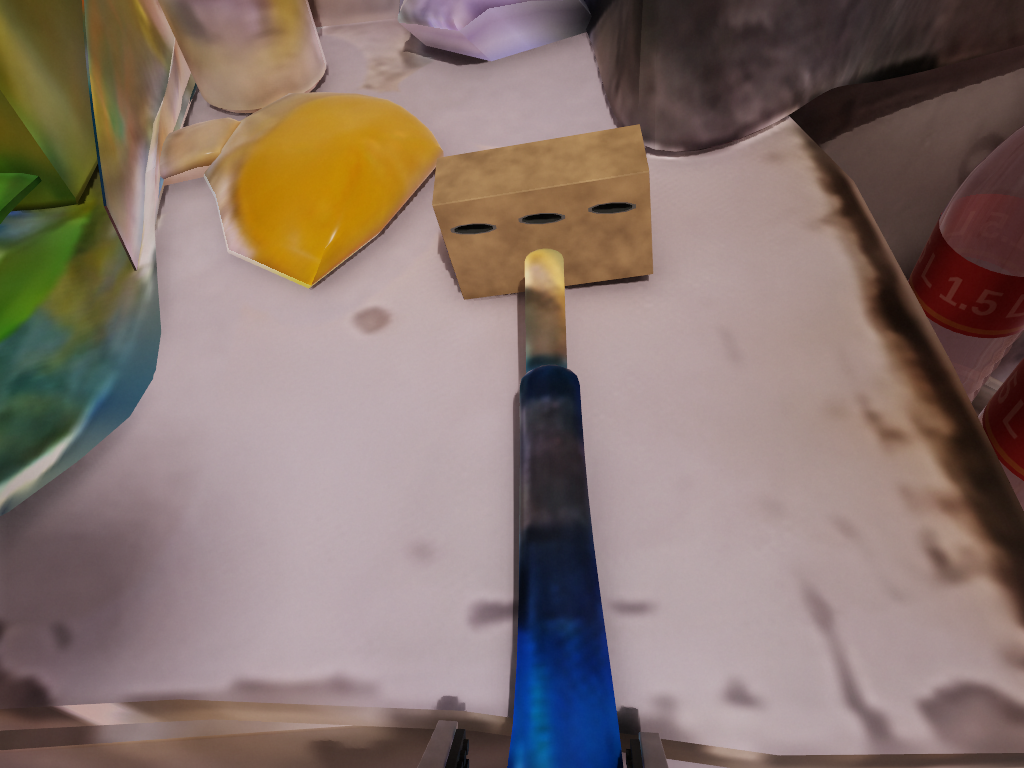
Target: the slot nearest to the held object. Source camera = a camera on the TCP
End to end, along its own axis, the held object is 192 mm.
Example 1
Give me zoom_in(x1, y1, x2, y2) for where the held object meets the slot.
zoom_in(460, 190, 620, 350)
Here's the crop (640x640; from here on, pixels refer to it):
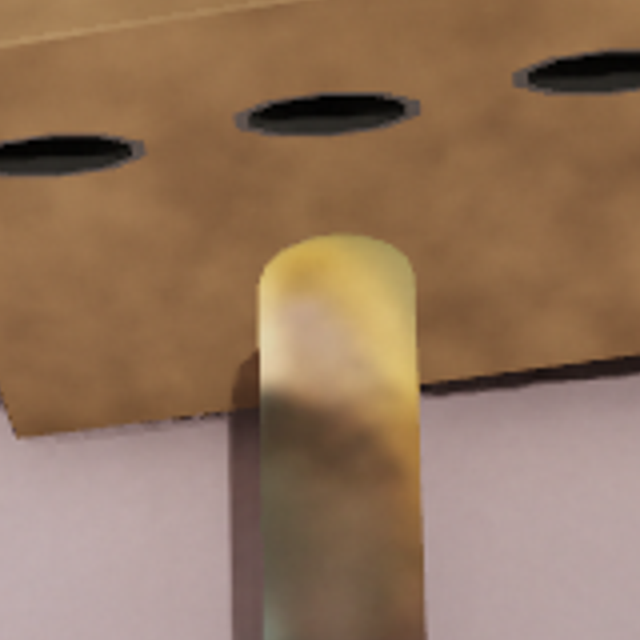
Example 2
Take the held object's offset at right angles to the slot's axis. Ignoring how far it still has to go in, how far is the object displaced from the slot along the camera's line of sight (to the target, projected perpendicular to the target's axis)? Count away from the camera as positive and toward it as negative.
+0.9 mm
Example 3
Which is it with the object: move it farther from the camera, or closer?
Move it closer to the camera, 0.9 mm.
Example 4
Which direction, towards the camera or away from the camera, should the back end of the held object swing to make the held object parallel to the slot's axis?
Towards
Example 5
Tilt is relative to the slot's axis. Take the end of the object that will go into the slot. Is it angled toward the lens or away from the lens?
Toward the lens
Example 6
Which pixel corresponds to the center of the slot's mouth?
(327, 114)
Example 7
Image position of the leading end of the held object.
(335, 235)
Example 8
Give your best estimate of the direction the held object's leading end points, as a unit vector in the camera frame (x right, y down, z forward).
[0.00, -0.87, 0.49]
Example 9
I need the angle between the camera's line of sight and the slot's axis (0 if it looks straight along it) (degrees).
38.6
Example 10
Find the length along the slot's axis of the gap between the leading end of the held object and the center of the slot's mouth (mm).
14.9
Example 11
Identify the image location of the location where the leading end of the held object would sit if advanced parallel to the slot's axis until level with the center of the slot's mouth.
(329, 122)
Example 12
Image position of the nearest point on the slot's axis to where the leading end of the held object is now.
(332, 227)
